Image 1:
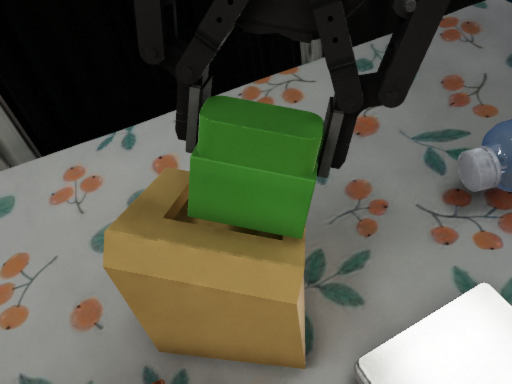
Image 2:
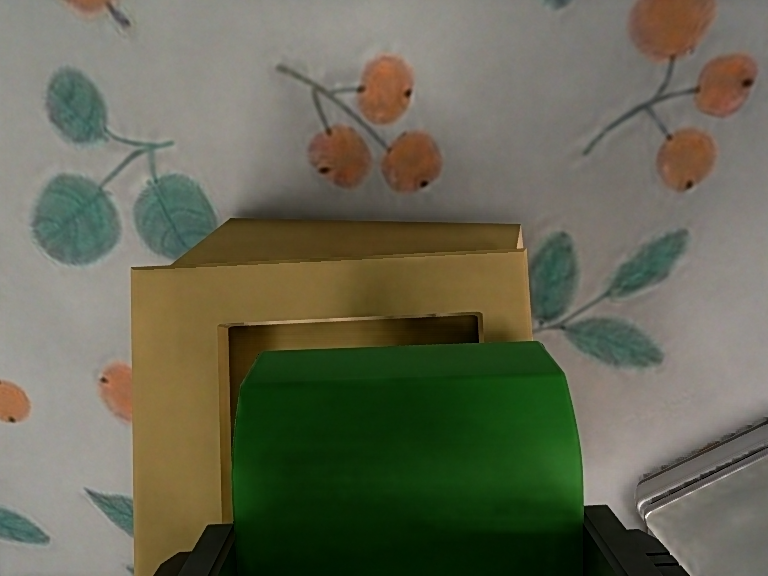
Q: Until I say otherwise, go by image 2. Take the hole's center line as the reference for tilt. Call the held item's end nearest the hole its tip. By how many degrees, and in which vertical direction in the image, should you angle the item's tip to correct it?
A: 16.3° down
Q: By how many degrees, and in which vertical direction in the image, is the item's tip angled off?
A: 16.3° up
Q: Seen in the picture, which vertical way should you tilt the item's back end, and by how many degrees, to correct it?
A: Up, 16.3°
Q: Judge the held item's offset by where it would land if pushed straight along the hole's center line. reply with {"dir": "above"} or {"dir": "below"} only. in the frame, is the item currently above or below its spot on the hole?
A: {"dir": "below"}
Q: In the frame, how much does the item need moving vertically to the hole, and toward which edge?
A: 4.3 mm, toward the top edge
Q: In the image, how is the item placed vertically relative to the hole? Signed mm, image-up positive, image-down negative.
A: -4.3 mm
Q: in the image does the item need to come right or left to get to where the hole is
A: left
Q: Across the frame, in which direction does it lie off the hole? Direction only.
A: right
